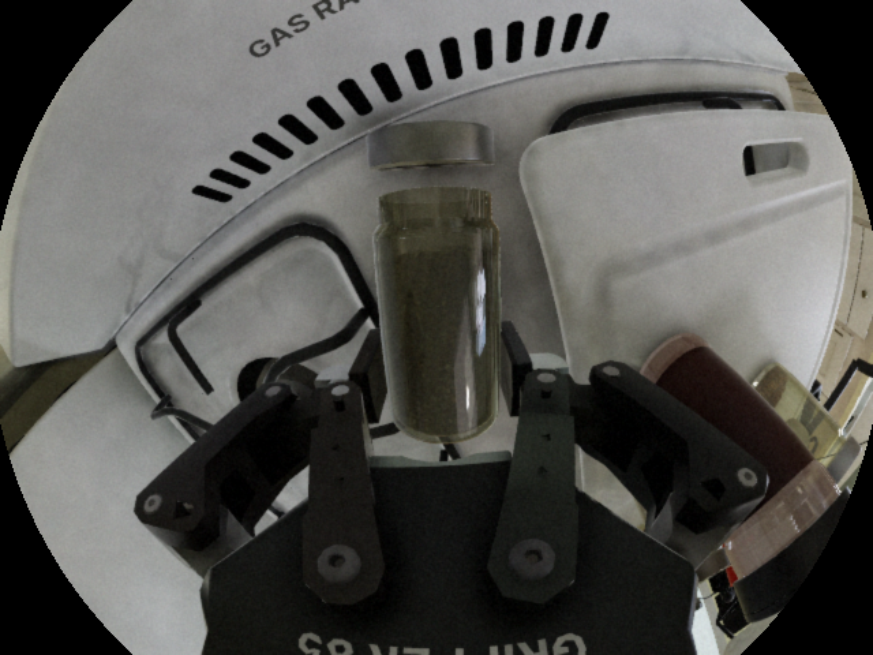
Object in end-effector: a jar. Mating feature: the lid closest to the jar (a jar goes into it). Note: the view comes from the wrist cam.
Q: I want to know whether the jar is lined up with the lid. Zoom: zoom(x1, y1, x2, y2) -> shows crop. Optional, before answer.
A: zoom(250, 70, 610, 430)
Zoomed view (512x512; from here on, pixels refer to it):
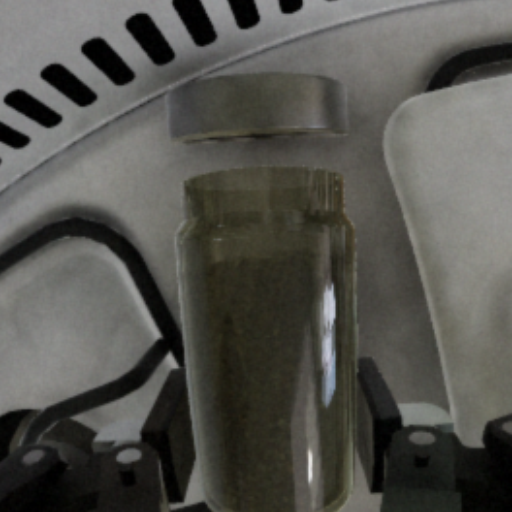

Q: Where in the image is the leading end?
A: (261, 179)

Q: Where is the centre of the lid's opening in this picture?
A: (257, 136)

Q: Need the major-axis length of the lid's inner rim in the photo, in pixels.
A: 163 px

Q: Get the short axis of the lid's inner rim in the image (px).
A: 7 px

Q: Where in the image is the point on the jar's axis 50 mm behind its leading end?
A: (271, 371)

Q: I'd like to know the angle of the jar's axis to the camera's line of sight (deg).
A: 81 degrees

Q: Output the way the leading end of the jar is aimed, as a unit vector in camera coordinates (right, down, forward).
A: [-0.05, -0.96, -0.27]

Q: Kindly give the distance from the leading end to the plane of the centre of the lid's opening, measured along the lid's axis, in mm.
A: 11.1 mm

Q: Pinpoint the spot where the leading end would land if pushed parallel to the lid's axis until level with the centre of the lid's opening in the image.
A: (259, 136)

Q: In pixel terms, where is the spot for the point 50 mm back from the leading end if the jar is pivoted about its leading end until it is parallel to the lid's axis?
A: (271, 357)

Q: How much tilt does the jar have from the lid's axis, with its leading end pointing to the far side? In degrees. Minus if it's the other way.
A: 12

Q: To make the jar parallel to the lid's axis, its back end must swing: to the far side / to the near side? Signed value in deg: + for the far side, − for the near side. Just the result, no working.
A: 12

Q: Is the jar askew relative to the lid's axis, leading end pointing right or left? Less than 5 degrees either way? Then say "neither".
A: neither

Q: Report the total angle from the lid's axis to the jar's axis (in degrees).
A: 12 degrees

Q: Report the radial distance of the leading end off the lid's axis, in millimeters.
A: 3.5 mm
